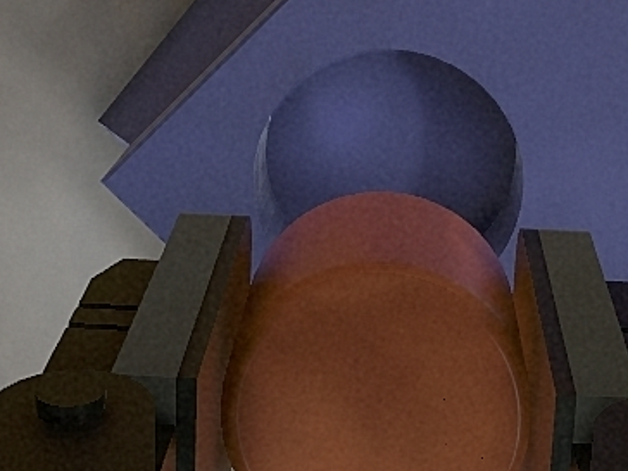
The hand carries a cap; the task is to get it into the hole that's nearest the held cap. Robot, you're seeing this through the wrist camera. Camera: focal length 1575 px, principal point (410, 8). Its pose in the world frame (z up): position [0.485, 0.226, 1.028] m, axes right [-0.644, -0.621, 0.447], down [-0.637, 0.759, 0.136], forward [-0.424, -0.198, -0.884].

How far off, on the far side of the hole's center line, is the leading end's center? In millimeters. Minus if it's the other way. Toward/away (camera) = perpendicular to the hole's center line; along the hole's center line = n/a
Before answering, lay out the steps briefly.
Leading end at (380, 321), hole at (388, 182)
Gap along the axis ≈ 31.0 mm
Pushed straight in, it lands at (386, 236)
Its miss has a component of 54.0 px away from the camera
Scale that way ≈ 8.05 px/mm
Offset = 54.0 / 8.05 = 6.7 mm
So: 6.7
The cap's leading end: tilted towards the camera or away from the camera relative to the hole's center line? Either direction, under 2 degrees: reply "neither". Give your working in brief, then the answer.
If it were straight, the cap would be seen about 19° from end-on
It's seen about 20° from end-on
Its rear end leans 20 - 19 = 1° away from the camera, so its leading end points towards the camera
So: neither
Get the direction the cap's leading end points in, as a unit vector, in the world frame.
[-0.32, -0.31, -0.90]
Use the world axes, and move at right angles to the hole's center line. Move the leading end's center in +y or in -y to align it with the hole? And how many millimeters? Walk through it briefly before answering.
Move right ≈ -0.4 mm, along [-0.69, -0.56, 0.45]
Move away from the camera ≈ -6.7 mm, along [-0.64, 0.77, -0.02]
y: -0.4 × -0.56 + -6.7 × 0.77 = -4.9 mm
So: -y, 4.9 mm
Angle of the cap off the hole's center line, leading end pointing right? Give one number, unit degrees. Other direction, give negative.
-1
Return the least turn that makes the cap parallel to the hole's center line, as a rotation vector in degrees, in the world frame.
[0, 1, 0]
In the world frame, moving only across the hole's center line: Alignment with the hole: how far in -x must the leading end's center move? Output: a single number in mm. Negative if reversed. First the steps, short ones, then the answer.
Move right ≈ -0.4 mm, along [-0.69, -0.56, 0.45]
Move away from the camera ≈ -6.7 mm, along [-0.64, 0.77, -0.02]
x: -0.4 × -0.69 + -6.7 × -0.64 = 4.6 mm
So: -4.6
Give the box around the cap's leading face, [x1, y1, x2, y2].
[245, 191, 514, 449]
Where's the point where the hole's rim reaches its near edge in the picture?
(398, 49)
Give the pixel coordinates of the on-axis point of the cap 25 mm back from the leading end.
(375, 421)
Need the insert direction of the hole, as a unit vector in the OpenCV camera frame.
[0.01, -0.14, 0.99]
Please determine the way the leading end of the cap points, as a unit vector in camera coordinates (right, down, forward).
[0.00, -0.15, 0.99]
